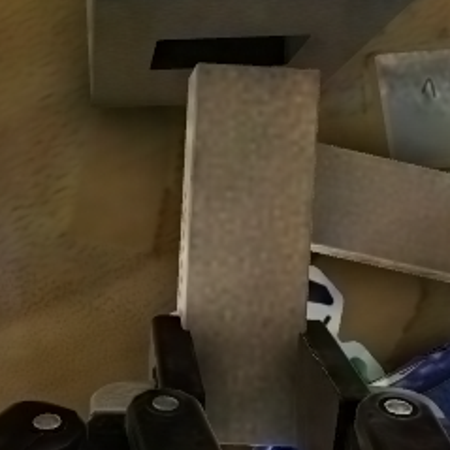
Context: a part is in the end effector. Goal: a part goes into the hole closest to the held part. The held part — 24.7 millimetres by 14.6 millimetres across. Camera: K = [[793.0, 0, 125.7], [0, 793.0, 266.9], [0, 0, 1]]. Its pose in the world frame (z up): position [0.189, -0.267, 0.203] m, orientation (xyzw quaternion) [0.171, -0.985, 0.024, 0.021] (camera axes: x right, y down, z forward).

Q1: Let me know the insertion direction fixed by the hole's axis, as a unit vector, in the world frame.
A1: [0.38, -0.92, 0.00]

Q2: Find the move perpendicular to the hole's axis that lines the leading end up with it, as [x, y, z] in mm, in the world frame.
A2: [4.6, 1.9, -1.3]

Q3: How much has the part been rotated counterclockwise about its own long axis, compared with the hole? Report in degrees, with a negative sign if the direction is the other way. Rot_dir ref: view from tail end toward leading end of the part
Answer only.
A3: +1

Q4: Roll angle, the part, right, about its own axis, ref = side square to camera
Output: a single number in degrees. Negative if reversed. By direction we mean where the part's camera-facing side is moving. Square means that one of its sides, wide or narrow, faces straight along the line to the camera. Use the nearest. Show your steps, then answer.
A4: Across its leading end, its midline runs from (192, 69) to (311, 76)
Square to the camera, that would run from (192, 71) to (313, 74)
So it's rolled about 10° right
Answer: +10

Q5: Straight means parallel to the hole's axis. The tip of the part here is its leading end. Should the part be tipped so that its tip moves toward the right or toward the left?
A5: Its tip should move toward the left.

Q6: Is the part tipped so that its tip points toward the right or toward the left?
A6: Its tip points toward the right.

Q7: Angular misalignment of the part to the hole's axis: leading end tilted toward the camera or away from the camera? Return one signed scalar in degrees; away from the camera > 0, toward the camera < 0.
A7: -3

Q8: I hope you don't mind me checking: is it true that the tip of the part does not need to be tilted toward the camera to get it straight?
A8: Yes

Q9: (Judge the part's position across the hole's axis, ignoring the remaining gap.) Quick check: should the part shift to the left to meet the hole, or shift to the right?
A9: It should shift to the left.

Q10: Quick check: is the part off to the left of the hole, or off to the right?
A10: It's off to the right.

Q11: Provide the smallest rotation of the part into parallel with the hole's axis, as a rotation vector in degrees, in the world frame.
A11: [4, 2, 5]

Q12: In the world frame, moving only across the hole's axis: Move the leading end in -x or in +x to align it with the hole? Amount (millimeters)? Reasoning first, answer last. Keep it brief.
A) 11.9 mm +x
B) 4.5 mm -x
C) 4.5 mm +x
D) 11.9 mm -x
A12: Move right ≈ -5.1 mm, along [-0.90, -0.38, 0.21]
Move away from the camera ≈ 0.3 mm, along [-0.19, -0.08, -0.98]
x: -5.1 × -0.9 + 0.3 × -0.19 = 4.5 mm
Answer: C

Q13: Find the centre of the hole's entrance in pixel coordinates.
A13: (226, 53)

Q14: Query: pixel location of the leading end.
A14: (252, 73)

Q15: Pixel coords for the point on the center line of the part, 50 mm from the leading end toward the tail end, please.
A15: (239, 315)

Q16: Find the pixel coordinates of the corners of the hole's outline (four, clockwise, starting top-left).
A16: (156, 40), (312, 34), (286, 65), (149, 70)

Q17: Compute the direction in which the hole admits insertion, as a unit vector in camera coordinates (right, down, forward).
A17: [-0.05, -1.00, 0.04]

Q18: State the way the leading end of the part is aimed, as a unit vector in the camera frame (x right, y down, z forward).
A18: [0.05, -1.00, -0.04]

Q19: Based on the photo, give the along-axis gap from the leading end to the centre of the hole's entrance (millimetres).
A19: 4.7 mm

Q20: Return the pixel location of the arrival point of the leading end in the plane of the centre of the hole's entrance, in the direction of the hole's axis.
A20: (250, 50)

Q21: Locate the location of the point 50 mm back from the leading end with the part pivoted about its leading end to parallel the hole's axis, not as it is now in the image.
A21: (266, 316)
